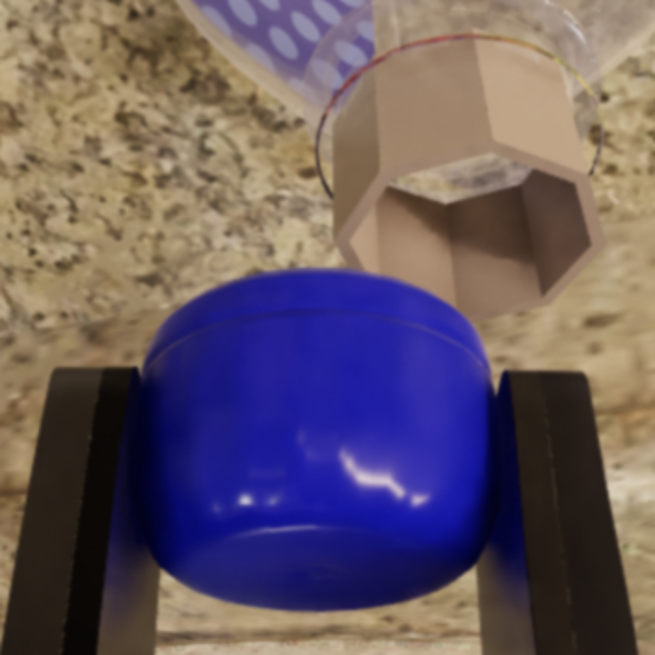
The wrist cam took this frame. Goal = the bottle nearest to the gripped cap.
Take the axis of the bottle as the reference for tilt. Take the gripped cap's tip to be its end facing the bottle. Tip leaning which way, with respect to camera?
Toward the camera.
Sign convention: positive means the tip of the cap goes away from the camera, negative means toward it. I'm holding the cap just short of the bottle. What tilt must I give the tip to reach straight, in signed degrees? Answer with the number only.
4.3
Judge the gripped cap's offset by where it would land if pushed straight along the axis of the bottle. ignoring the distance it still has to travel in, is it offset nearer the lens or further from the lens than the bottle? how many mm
further from the lens, 3 mm
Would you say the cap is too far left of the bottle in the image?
Yes
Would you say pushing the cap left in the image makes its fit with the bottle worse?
Yes
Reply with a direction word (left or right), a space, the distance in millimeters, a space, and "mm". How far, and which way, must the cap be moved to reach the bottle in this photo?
right 15 mm
